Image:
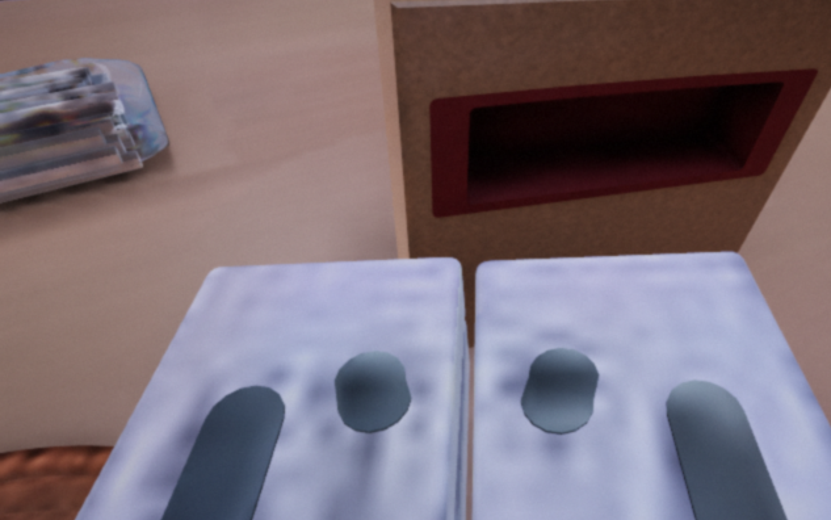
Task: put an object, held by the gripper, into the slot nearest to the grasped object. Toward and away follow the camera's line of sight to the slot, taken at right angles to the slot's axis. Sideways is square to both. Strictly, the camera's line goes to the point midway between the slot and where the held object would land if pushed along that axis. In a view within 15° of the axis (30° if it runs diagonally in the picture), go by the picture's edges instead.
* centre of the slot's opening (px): [625, 142]
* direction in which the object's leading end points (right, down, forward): [-0.03, -0.67, 0.74]
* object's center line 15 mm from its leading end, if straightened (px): [515, 419]
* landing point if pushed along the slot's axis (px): [429, 139]

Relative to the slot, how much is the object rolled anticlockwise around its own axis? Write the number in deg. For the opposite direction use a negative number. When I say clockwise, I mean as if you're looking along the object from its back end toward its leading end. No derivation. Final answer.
4

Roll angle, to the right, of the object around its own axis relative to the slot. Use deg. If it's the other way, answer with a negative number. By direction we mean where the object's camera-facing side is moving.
-4

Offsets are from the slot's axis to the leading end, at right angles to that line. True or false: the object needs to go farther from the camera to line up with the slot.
True

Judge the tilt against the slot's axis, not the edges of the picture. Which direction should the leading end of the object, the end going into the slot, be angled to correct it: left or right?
left

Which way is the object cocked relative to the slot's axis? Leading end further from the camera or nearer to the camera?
further

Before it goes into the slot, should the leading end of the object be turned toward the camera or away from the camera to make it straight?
toward
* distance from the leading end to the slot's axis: 38.4 mm
